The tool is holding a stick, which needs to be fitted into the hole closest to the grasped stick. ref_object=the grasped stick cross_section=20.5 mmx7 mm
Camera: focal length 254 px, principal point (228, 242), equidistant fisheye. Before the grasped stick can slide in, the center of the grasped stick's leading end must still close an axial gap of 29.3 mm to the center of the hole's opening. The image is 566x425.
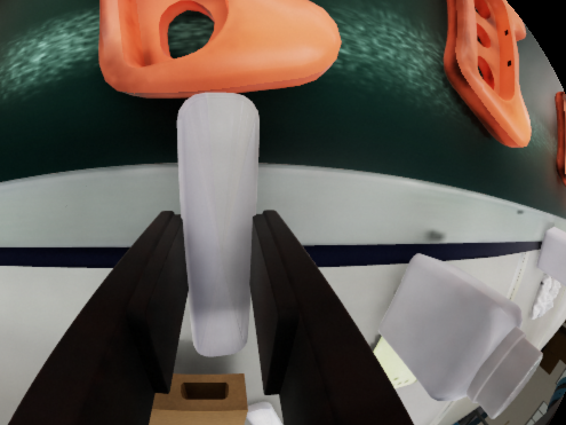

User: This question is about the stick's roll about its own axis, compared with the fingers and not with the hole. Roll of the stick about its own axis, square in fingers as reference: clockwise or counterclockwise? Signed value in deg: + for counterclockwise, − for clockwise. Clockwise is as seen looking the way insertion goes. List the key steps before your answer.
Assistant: Across its leading end, its midline runs from (201, 353) to (239, 349)
Square in the fingers, that would run from (201, 351) to (239, 351)
So it's rolled about 10° counterclockwise
=> 10

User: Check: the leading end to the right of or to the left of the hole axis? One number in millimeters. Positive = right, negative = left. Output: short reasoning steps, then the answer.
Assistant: Leading end at (220, 351), hole at (204, 391)
Gap along the axis ≈ 29.3 mm
Pushed straight in, it lands at (220, 382)
Its miss has a component of 16.5 px right
Scale that way ≈ 2.11 px/mm
Offset = 16.5 / 2.11 = 7.8 mm
=> 7.8

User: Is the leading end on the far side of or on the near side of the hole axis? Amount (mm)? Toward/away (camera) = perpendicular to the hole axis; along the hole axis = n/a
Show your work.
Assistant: Leading end at (220, 351), hole at (204, 391)
Gap along the axis ≈ 29.3 mm
Pushed straight in, it lands at (220, 382)
Its miss has a component of 7.6 px to the far side
Scale that way ≈ 1.83 px/mm
Offset = 7.6 / 1.83 = 4.2 mm
=> 4.2 mm to the far side

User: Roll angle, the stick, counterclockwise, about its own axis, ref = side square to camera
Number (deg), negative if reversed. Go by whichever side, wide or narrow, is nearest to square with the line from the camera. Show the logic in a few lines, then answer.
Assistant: Across its leading end, its midline runs from (201, 353) to (239, 349)
Square to the camera, that would run from (201, 351) to (239, 350)
So it's rolled about 8° counterclockwise
=> 8

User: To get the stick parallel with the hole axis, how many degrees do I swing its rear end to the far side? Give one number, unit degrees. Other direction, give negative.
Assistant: -7

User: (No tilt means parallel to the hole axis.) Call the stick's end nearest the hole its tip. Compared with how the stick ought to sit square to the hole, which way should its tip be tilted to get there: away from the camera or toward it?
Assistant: Away from the camera

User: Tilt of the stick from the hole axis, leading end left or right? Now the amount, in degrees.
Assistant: 0°

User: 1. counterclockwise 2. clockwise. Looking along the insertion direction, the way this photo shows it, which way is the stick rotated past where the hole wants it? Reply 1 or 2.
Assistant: 1

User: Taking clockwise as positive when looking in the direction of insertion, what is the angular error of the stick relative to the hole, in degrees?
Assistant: -7°

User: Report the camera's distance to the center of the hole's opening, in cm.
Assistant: 12.6 cm

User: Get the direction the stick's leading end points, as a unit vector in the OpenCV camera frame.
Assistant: [-0.01, 0.90, 0.44]
